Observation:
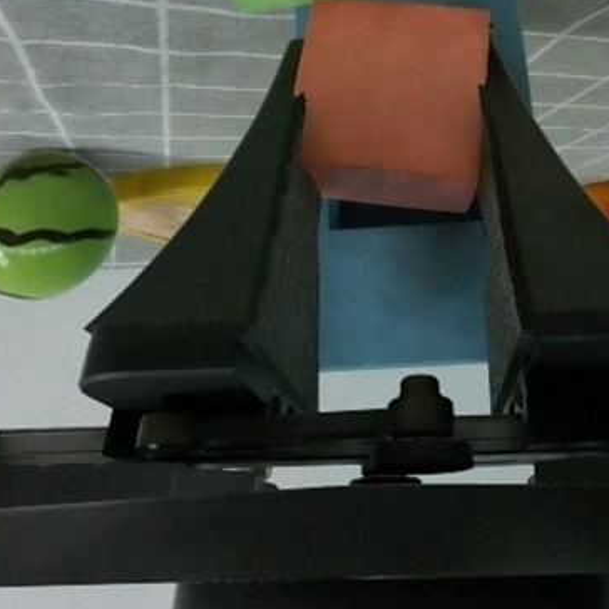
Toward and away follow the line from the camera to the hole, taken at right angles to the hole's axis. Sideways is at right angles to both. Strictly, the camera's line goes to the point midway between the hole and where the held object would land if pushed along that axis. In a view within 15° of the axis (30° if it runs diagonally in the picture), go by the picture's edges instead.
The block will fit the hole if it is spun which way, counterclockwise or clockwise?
counterclockwise
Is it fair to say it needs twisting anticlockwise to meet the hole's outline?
Yes
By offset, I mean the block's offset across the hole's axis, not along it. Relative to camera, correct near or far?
Near
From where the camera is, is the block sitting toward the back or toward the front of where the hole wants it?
back
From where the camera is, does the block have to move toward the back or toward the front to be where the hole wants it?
front
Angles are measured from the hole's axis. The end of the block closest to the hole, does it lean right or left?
It leans left.
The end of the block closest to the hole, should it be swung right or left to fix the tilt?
It should be swung right.
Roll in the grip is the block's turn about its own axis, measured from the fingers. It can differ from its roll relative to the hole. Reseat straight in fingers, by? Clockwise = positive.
-8°
